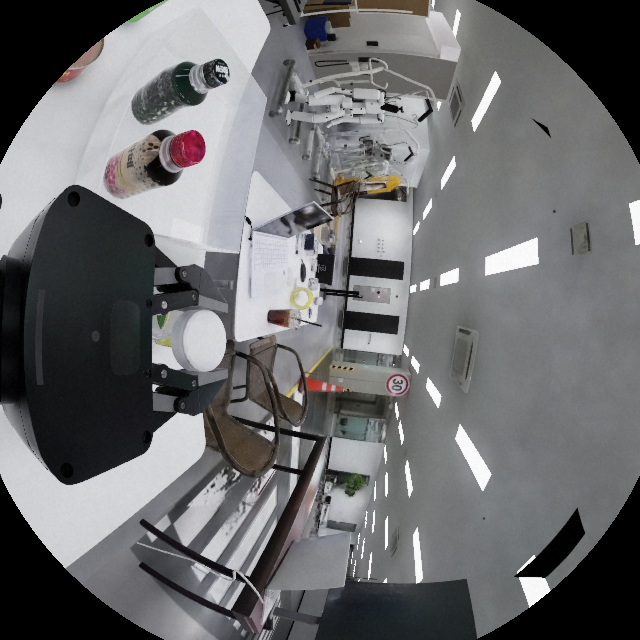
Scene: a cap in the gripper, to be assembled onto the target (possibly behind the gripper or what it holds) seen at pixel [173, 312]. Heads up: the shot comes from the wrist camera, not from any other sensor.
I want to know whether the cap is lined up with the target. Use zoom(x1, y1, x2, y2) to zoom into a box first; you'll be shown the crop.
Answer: zoom(130, 230, 300, 400)
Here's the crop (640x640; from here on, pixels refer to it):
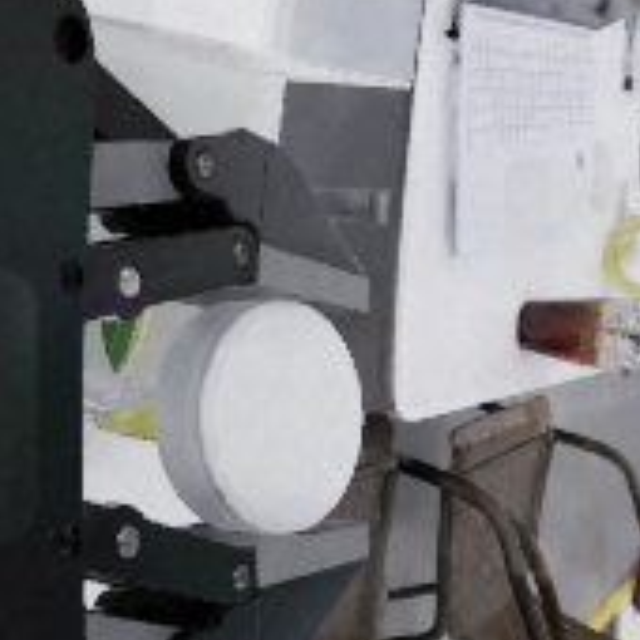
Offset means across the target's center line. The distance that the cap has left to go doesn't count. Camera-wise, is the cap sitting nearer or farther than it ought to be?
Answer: farther
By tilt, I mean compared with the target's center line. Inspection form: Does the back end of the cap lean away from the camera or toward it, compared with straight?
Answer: The back end leans 9° toward the camera.
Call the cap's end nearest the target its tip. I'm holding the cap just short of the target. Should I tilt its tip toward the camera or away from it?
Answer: Toward the camera.
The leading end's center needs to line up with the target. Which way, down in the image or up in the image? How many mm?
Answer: 15.6 mm up
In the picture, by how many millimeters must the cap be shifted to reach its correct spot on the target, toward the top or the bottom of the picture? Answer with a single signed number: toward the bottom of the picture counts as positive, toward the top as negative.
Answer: -15.6 mm
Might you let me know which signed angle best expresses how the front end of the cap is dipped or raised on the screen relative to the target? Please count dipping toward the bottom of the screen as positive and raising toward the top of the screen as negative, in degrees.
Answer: +7°
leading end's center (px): (242, 416)
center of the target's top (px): (165, 311)
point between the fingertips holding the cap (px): (306, 417)
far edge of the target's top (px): (226, 325)
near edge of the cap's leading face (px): (153, 408)
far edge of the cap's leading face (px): (319, 422)
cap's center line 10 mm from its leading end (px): (282, 416)
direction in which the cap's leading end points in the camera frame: [-0.95, 0.04, 0.32]
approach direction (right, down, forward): [-0.98, -0.10, 0.19]
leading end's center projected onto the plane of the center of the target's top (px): (169, 401)
